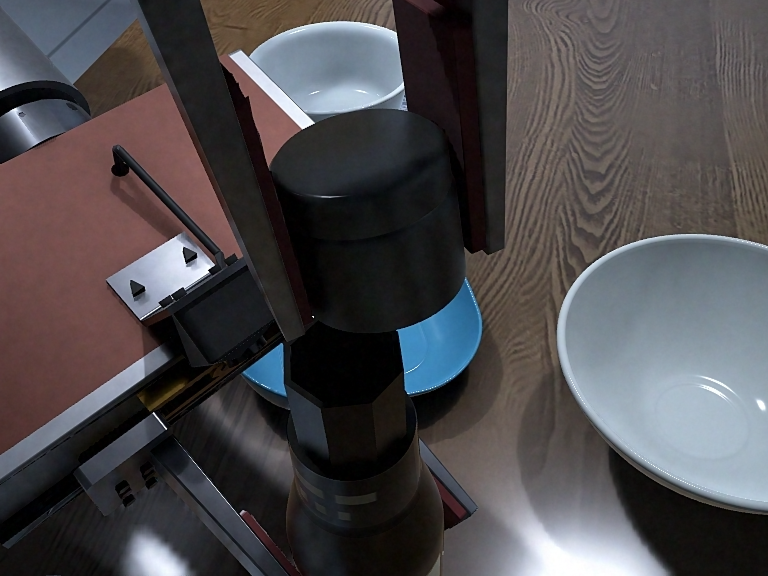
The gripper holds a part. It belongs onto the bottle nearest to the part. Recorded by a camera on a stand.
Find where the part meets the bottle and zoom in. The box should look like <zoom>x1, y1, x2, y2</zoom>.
<zoom>110, 40, 570, 500</zoom>
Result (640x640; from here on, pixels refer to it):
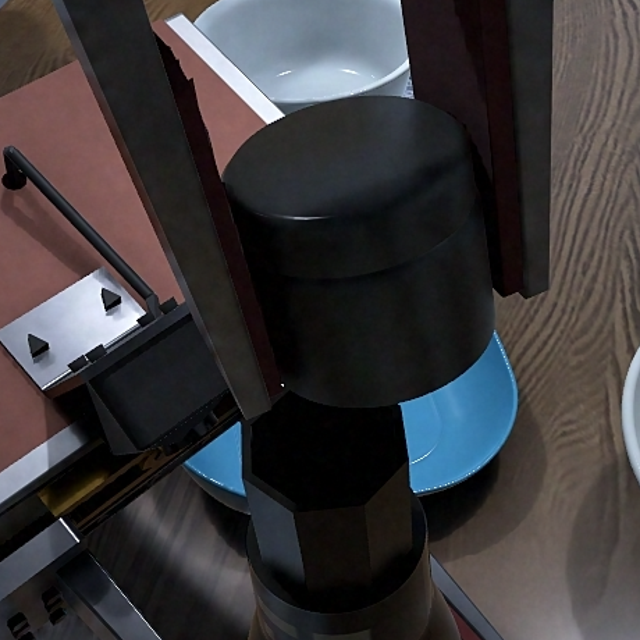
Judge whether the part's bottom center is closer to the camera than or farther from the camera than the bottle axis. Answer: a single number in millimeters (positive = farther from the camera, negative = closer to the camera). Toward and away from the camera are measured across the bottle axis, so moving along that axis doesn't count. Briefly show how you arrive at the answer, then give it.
Bottom at (379, 327), bottle at (323, 440)
Gap along the axis ≈ 19.5 mm
Pushed straight on, it lands at (385, 418)
Its miss has a component of 16.1 px farther from the camera
Scale that way ≈ 5.35 px/mm
Offset = 16.1 / 5.35 = 3.0 mm
Answer: +3.0
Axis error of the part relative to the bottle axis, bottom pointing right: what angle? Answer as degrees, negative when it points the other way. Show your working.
Bottom at (379, 327)
20 mm back along its center line: (351, 200)
If it were straight, that would be at (372, 211)
The difference has a component of 18.6 px left
At about 8.28 px/mm, that's 18.6 / 8.28 = 2.2 mm
Its top leans asin(2.2 / 20) = 6° that way, so its bottom points right
Answer: +6
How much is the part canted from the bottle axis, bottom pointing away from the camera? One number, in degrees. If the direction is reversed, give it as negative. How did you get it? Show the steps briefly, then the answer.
If it were straight, the part would be seen about 44° from end-on
It's seen about 52° from end-on
Its top leans 52 - 44 = 8° farther from the camera, so its bottom points closer to the camera
Answer: -8
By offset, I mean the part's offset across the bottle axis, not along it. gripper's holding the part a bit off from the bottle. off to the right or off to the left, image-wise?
to the right
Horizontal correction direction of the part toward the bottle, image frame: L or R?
L
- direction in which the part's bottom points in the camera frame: [0.17, 0.76, 0.63]
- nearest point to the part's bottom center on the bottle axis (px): (310, 350)
